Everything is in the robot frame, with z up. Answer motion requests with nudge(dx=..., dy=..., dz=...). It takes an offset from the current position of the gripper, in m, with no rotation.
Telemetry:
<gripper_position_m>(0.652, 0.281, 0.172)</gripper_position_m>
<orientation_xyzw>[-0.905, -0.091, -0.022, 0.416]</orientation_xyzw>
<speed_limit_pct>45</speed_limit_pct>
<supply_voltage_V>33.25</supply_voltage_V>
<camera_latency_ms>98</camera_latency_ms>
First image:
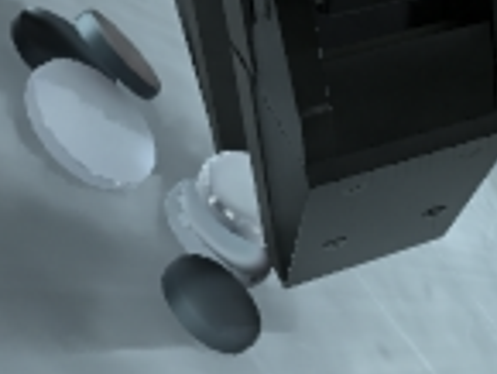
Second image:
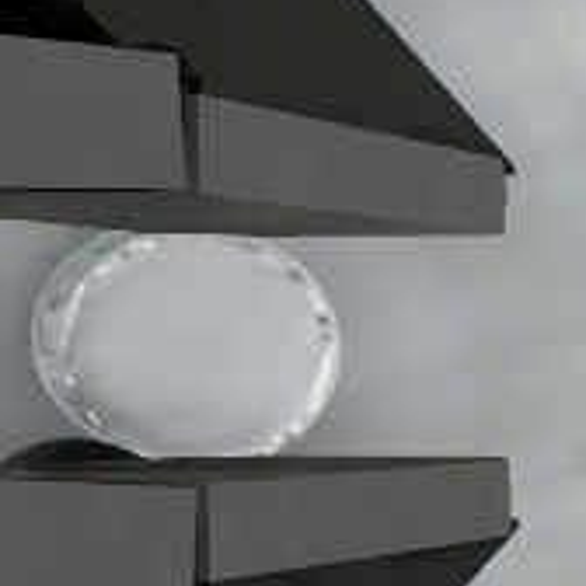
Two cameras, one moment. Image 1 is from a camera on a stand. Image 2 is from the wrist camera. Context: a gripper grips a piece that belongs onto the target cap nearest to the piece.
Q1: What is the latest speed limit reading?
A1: 45%
